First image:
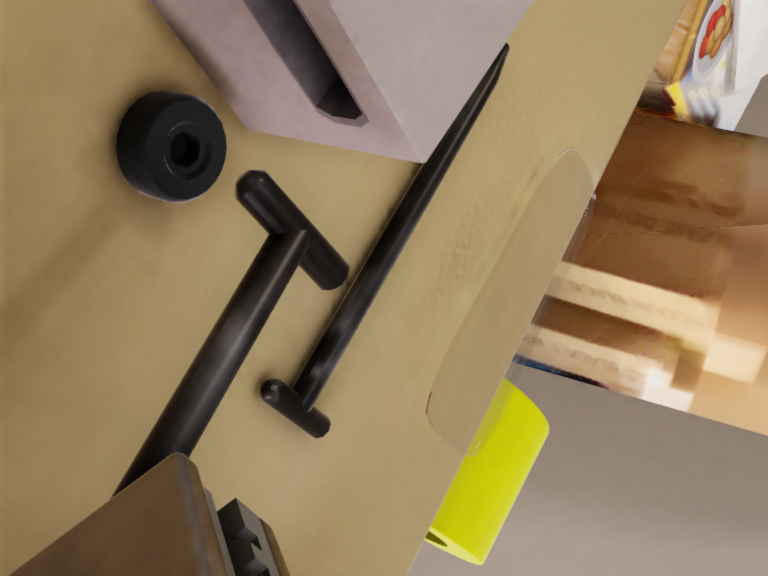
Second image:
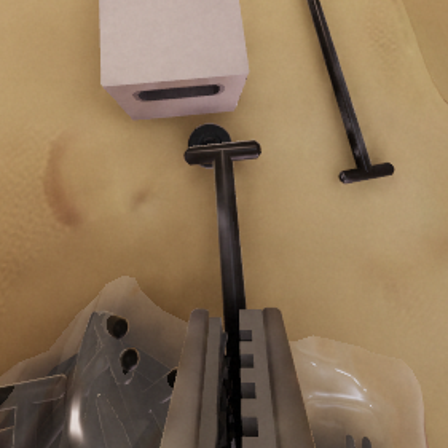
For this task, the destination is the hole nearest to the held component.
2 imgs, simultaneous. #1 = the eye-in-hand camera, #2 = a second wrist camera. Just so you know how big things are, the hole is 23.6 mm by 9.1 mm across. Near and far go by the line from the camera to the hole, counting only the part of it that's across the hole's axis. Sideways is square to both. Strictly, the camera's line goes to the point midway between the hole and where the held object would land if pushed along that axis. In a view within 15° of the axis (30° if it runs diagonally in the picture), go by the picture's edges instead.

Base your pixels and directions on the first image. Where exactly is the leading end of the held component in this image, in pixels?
[302, 217]
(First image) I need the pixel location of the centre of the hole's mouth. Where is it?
[301, 52]
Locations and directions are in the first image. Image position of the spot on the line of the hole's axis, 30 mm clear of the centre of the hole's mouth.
[159, 236]
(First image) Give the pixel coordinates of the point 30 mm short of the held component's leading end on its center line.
[179, 429]
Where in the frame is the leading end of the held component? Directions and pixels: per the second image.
[221, 144]
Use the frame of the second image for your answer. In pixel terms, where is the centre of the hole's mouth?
[179, 93]
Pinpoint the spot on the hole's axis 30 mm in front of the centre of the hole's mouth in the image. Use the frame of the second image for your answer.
[188, 198]
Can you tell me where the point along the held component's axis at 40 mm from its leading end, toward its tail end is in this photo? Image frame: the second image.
[236, 327]
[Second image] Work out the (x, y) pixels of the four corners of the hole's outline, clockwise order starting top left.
[135, 91], [220, 84], [218, 94], [142, 101]
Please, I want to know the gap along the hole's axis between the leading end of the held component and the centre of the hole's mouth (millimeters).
17 mm
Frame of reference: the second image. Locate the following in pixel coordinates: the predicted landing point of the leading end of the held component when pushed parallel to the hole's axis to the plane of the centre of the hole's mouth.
[214, 81]
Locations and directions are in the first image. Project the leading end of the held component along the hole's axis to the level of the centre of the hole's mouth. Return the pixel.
[375, 114]
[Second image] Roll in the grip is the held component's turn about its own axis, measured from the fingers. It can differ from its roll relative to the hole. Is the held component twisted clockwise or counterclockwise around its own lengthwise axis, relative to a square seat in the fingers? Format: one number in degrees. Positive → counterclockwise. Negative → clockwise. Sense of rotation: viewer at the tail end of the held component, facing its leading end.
+3
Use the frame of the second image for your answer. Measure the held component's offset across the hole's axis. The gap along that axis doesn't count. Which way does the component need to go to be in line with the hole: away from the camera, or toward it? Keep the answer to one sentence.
It needs to go away from the camera.
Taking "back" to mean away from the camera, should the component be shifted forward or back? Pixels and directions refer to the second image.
back
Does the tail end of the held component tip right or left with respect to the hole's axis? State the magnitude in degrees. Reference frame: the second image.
left, 2 degrees
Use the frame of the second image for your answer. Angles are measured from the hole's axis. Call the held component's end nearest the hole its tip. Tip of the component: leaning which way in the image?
Right
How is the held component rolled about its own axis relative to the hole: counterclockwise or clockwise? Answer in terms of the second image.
counterclockwise
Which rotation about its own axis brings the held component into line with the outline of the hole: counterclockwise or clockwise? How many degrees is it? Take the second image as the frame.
clockwise, 10 degrees
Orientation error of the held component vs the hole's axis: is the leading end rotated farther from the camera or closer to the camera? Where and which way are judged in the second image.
farther
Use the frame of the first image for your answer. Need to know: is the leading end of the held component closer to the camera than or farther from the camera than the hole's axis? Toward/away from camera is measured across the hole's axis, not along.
farther
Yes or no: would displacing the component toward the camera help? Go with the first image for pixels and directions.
Yes
